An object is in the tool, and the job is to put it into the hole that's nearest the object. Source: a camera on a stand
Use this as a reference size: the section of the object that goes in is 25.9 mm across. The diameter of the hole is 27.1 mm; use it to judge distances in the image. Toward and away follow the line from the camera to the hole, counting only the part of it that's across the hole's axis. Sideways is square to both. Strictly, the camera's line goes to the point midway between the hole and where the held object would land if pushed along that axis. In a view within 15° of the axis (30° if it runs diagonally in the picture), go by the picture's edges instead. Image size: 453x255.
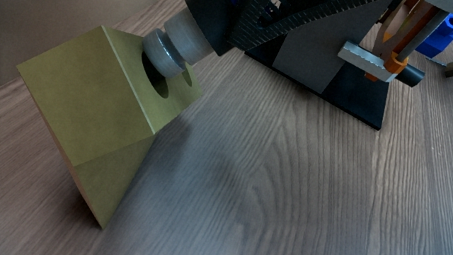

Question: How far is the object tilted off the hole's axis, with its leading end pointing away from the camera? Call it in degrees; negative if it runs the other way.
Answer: 0.0

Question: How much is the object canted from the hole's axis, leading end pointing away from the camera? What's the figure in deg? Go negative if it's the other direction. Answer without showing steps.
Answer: 0.0

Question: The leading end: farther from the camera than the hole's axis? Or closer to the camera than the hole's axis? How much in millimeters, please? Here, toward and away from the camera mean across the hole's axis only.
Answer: farther, 6 mm

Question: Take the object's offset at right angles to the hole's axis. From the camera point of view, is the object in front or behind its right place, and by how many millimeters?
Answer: Behind, 6 mm

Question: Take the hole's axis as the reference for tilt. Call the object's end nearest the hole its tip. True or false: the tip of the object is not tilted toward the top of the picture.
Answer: True

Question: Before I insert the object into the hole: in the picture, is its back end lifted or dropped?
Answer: Lifted

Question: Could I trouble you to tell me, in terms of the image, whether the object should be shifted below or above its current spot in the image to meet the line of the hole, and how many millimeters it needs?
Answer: Below, 7 mm

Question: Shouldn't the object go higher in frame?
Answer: No
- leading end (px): [156, 59]
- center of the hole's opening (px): [156, 75]
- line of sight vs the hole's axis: 72.4°
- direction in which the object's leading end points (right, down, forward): [-0.85, 0.49, 0.19]
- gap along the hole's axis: 2 mm
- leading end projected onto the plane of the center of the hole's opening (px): [152, 61]
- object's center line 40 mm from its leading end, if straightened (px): [223, 30]
